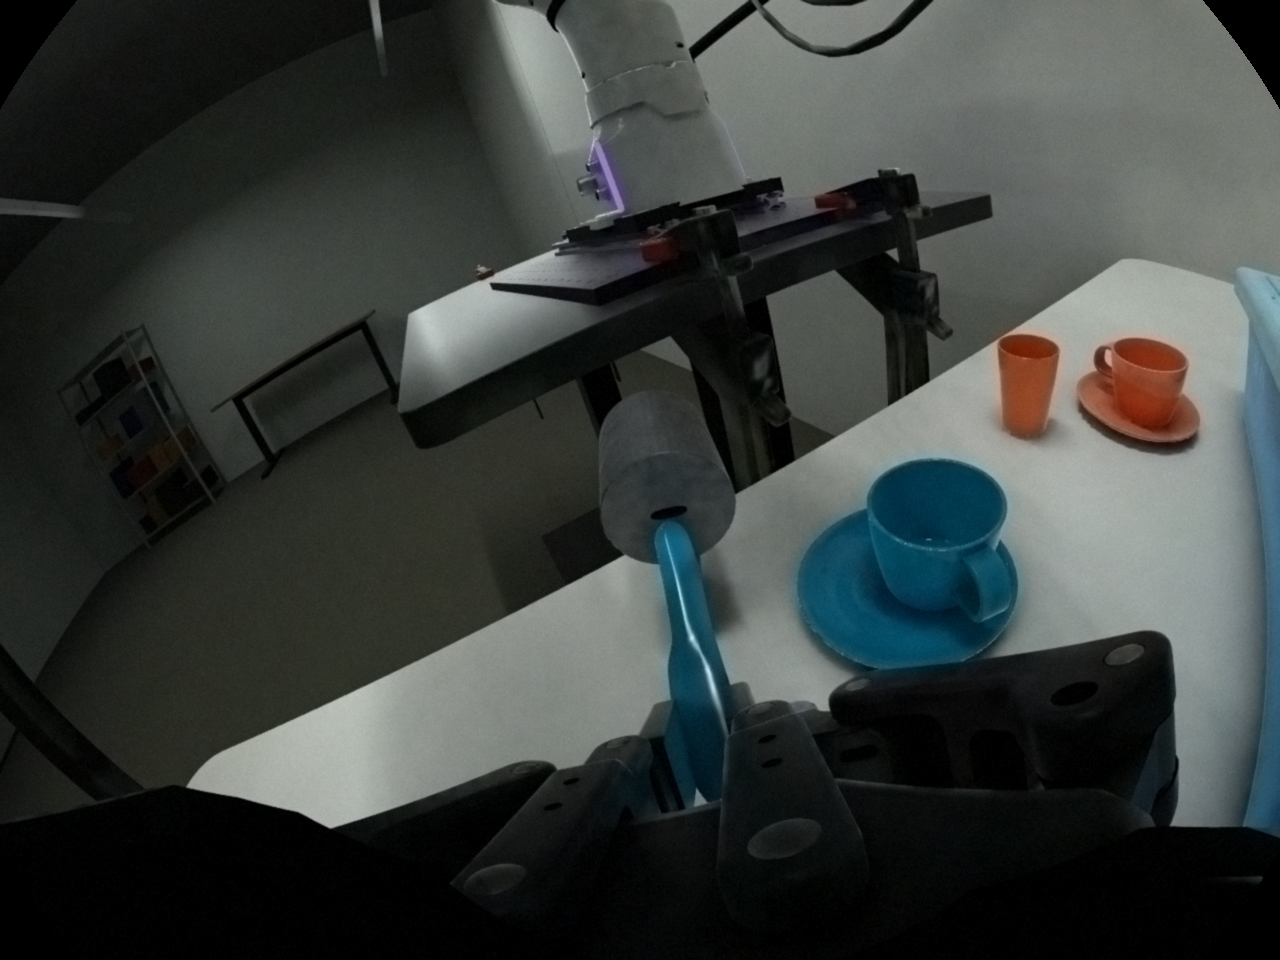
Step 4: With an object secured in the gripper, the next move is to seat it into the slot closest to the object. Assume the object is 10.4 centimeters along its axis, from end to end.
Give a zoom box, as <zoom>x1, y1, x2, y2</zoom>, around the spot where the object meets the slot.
<zoom>610, 480, 760, 630</zoom>
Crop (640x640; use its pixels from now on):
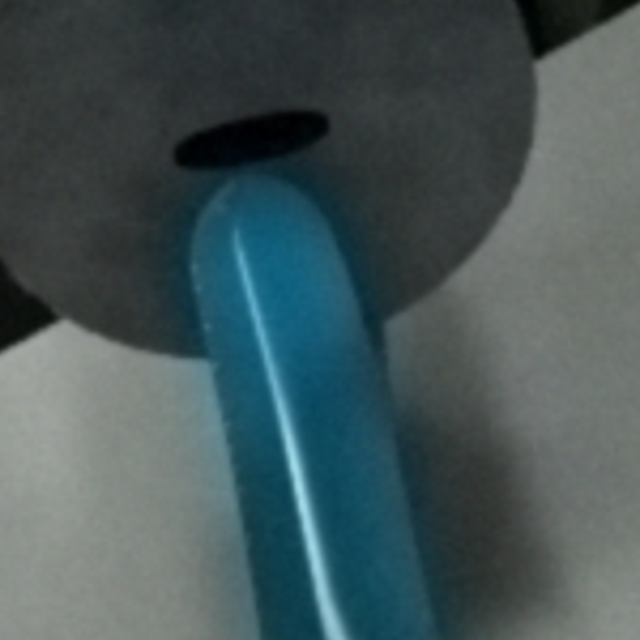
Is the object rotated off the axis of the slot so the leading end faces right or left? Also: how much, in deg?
left, 1°
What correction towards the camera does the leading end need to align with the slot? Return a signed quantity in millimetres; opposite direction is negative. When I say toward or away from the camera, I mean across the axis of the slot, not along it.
1.9
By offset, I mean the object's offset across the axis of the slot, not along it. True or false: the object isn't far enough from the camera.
False
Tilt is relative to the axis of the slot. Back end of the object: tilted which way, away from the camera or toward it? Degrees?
Away from the camera, 12°
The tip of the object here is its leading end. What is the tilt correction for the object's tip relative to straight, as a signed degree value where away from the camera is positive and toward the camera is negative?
+12°
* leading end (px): (245,182)
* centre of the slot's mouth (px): (251,140)
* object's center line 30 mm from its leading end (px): (314,484)
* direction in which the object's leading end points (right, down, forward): [-0.13, -0.67, 0.73]
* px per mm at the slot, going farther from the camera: 10.0
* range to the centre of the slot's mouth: 17.7 cm
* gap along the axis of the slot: 2.8 mm
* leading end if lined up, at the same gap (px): (255,160)
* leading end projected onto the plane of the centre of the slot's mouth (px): (241,162)
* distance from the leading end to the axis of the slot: 2.2 mm
